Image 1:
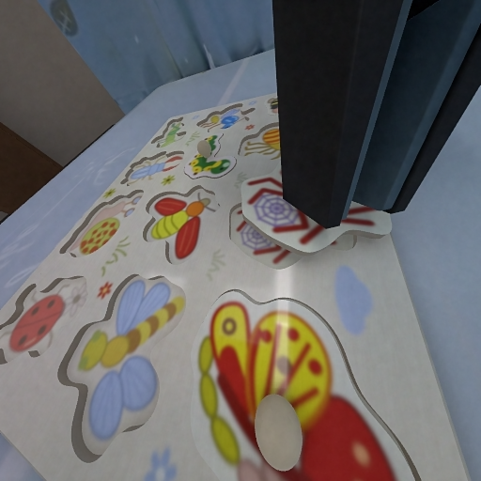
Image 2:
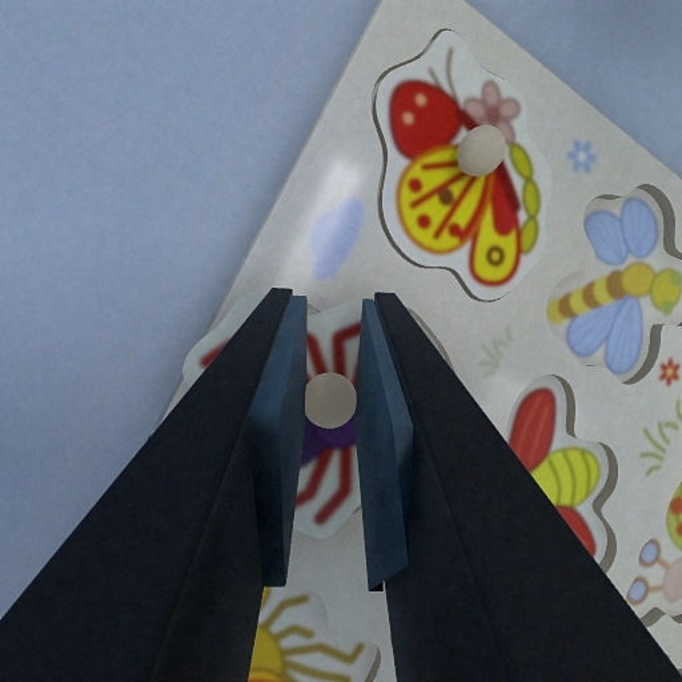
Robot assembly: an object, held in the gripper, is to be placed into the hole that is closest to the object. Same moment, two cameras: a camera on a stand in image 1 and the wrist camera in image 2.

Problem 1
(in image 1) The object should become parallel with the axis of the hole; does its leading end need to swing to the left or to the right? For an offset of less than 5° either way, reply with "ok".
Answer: right

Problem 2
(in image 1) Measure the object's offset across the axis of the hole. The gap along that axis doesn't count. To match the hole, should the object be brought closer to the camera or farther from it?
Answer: Closer

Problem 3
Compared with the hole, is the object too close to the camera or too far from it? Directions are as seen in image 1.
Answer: Too far

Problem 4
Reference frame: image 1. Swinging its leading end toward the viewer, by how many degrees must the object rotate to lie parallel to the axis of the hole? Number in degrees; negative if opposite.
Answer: -3

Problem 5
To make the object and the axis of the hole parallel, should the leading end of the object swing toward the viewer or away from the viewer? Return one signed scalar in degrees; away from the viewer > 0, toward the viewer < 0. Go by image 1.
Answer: 3

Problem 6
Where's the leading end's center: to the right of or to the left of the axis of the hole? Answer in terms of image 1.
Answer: right

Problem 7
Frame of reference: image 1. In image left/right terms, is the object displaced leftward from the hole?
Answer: No
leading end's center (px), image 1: [308, 198]
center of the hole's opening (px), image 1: [287, 214]
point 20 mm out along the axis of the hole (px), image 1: [290, 185]
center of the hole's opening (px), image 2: [351, 404]
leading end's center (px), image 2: [320, 408]
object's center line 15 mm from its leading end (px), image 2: [318, 423]
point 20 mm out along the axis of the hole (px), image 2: [371, 424]
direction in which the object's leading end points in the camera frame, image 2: [-0.03, -0.01, 1.00]
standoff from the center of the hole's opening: 8.4 mm
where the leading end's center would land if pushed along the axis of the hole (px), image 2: [316, 401]
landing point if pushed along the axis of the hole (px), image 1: [305, 210]
